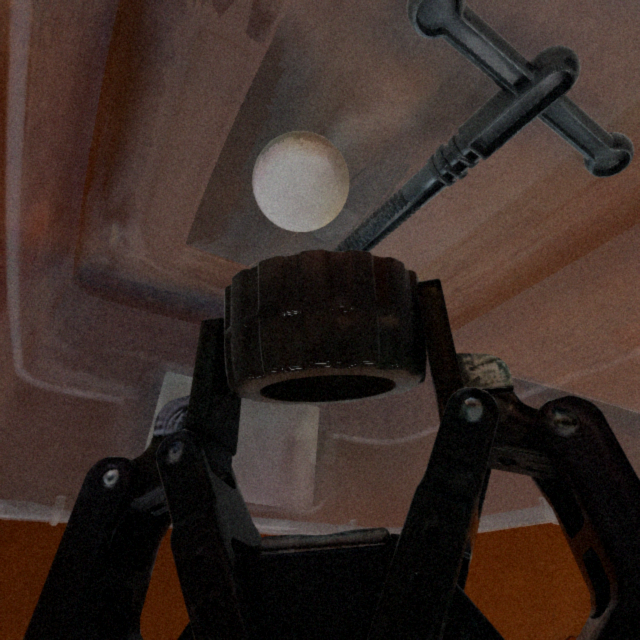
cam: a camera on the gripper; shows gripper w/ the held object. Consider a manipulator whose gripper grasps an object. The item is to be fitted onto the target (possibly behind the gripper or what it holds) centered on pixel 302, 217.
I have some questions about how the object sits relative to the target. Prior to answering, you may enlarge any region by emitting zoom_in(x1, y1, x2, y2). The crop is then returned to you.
zoom_in(160, 170, 490, 500)
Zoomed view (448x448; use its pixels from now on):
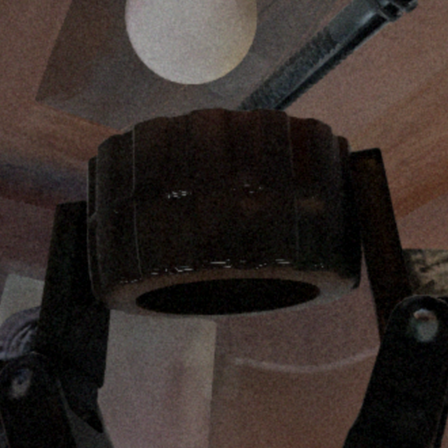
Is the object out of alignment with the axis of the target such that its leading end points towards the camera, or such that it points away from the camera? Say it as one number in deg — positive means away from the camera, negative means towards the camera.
-14
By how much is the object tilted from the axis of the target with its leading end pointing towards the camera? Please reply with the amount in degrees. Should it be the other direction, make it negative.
14
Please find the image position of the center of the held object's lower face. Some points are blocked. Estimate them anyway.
[220, 165]
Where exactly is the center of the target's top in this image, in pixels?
[193, 63]
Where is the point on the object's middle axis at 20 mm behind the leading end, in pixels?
[224, 247]
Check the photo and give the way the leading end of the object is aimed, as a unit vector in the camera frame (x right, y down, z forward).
[-0.05, -0.94, 0.33]
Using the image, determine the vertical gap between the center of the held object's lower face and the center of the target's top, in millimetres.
34
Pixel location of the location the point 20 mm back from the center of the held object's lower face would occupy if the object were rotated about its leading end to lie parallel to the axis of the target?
[224, 239]
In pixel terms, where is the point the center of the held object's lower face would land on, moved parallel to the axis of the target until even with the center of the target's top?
[214, 62]
